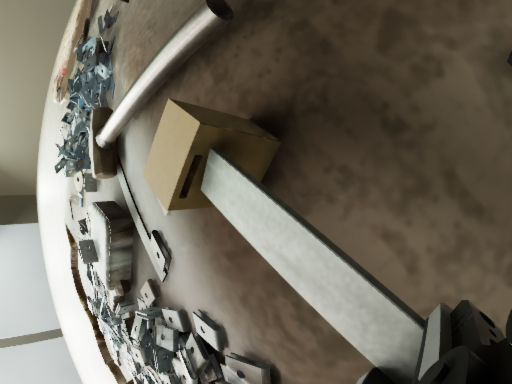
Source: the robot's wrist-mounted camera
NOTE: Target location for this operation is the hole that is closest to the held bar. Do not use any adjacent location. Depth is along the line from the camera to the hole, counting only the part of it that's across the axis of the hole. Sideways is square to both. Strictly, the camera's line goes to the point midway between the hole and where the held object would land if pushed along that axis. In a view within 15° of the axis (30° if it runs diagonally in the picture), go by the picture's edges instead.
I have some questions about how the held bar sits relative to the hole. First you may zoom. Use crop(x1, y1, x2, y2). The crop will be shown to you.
crop(150, 120, 350, 320)
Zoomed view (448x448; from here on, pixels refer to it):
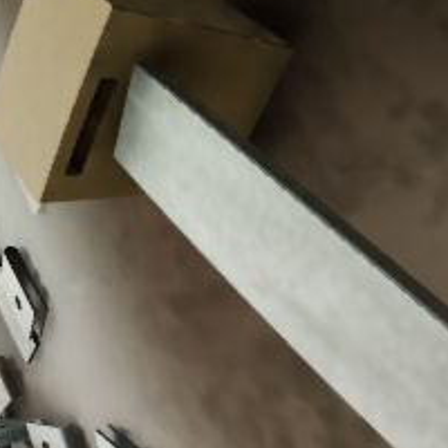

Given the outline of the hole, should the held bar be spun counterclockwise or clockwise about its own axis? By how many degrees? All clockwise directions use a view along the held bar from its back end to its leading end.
clockwise, 10 deg

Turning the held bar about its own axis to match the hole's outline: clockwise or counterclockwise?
clockwise

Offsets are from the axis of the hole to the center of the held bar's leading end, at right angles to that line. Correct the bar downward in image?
Yes

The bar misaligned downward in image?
No

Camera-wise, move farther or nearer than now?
Nearer

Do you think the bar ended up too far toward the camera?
No

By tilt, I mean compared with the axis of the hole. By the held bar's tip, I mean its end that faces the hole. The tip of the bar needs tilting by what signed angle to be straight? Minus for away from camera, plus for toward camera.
+5°

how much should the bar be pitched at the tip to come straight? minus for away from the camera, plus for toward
+5°
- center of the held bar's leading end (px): [130, 109]
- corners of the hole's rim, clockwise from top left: [101, 77], [118, 78], [80, 175], [63, 176]
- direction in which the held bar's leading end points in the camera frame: [-0.61, -0.53, 0.58]
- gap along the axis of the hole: 1 mm
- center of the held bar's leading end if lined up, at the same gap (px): [92, 131]
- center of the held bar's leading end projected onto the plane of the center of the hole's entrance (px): [127, 106]
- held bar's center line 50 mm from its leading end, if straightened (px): [284, 255]
